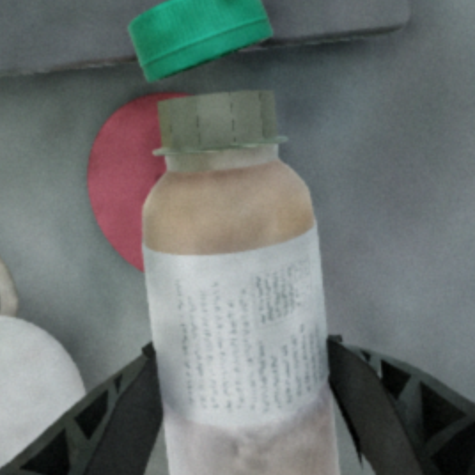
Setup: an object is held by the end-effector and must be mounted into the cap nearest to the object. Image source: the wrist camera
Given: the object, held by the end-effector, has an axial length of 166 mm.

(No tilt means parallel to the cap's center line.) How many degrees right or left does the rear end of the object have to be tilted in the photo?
15° right.
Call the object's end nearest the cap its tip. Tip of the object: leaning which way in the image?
Right
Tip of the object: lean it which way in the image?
Left
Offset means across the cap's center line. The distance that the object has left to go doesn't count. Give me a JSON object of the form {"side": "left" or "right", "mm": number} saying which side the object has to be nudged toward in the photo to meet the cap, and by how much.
{"side": "right", "mm": 2.7}
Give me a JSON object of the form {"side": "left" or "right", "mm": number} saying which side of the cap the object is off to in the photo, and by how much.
{"side": "left", "mm": 2.7}
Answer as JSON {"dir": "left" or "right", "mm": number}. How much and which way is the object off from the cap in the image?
{"dir": "left", "mm": 2.7}
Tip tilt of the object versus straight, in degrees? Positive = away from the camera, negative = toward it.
+7°
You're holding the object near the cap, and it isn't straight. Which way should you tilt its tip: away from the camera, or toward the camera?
toward
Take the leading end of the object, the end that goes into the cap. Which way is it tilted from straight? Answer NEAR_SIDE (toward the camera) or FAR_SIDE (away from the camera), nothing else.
FAR_SIDE
